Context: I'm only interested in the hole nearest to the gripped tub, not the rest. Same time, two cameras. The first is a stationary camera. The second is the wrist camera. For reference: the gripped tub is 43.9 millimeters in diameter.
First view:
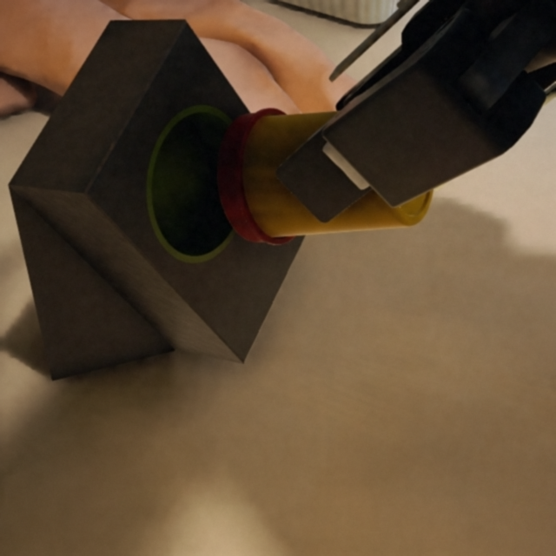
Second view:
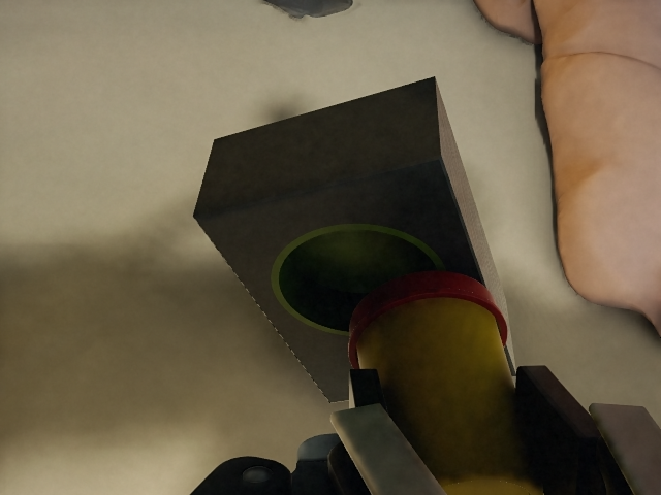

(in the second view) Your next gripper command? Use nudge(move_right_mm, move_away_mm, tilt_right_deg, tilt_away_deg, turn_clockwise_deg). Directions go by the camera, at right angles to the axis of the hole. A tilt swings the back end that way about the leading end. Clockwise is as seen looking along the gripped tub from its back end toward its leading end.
nudge(-17.9, -9.7, -8, 4, 0)
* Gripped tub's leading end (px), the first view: (252, 178)
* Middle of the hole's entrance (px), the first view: (200, 184)
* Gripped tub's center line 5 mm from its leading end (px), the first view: (265, 177)
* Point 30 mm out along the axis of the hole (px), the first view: (277, 192)
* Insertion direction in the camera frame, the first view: [-0.80, -0.13, 0.58]
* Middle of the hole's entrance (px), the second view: (358, 285)
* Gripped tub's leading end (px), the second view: (422, 320)
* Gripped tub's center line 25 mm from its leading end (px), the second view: (439, 394)
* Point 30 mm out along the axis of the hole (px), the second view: (355, 377)
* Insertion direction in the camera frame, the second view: [0.06, -0.74, 0.67]
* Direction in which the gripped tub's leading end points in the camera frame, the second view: [-0.08, -0.68, 0.73]
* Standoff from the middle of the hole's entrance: 4.9 mm
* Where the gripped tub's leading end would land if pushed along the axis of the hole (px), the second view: (421, 307)
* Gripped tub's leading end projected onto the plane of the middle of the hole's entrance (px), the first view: (240, 177)
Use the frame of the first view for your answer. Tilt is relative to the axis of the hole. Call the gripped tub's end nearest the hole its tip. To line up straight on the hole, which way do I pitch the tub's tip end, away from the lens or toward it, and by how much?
Away from the lens, 4°
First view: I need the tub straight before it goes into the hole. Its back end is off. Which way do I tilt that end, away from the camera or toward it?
Toward the camera.
